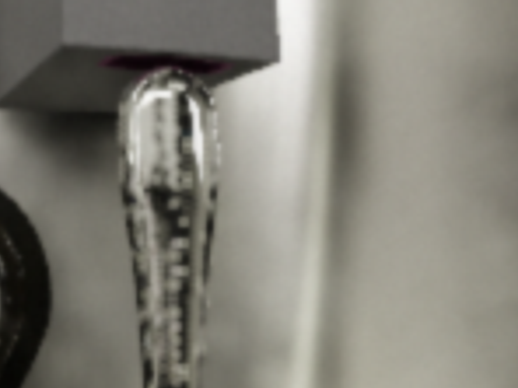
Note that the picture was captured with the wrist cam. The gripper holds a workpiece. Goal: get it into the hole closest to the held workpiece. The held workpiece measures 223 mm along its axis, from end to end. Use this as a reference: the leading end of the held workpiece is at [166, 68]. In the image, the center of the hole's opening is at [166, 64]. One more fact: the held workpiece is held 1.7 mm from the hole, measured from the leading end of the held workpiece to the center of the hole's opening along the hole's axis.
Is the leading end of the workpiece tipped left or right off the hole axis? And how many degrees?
Left, 1 degree
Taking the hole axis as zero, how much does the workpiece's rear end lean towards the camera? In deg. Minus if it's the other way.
0
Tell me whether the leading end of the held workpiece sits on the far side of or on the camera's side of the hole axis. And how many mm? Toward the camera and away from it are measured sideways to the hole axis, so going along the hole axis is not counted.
Hard to tell from this view: probably between 8.0 mm to the camera's side and 7.0 mm to the far side. I'd look again from closer, or from another side.
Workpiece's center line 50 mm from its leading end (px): [173, 316]
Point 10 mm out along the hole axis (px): [167, 112]
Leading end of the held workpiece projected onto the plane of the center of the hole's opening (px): [166, 60]
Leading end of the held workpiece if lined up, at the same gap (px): [166, 72]
